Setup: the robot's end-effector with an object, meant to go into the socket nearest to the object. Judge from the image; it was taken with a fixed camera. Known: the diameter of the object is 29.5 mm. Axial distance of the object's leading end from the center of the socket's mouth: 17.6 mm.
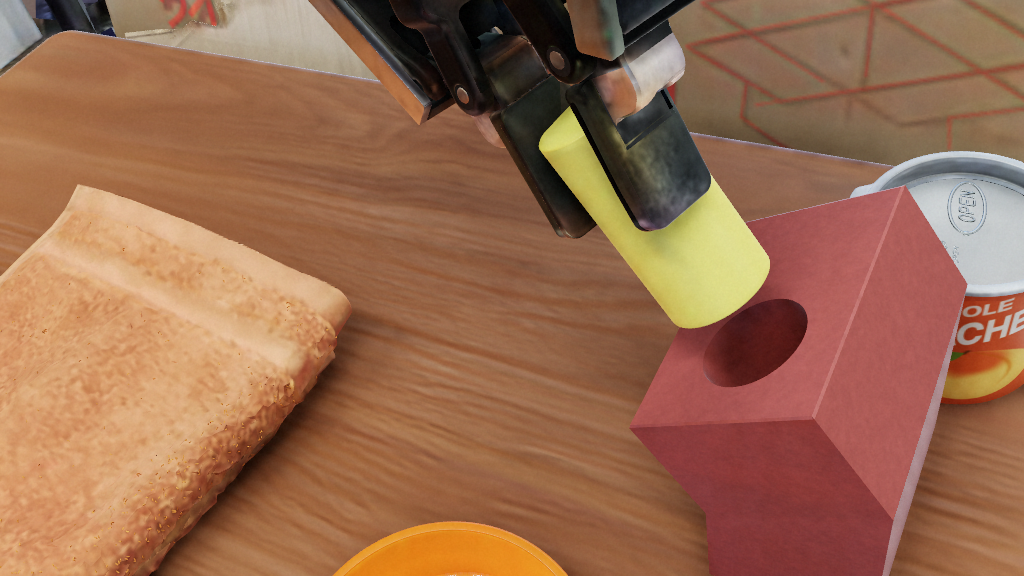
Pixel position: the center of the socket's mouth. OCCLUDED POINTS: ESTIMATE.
(753, 341)
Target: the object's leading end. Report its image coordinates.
(719, 288)
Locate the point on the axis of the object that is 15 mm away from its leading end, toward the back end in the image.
(688, 246)
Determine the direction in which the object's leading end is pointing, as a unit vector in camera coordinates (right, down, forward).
[0.60, 0.72, 0.35]
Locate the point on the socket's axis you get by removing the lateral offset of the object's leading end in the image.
(718, 296)
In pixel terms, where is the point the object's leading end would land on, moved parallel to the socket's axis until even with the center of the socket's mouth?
(754, 333)
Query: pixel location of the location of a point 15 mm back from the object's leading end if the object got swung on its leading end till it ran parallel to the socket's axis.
(688, 248)
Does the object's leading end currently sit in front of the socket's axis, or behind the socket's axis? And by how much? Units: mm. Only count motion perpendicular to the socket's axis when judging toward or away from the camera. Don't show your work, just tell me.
Behind, 3 mm
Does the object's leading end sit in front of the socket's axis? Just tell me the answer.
No
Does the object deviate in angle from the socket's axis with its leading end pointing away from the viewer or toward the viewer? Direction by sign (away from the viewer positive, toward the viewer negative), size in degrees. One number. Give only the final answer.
-3
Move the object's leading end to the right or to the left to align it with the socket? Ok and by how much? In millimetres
Left, 2 mm
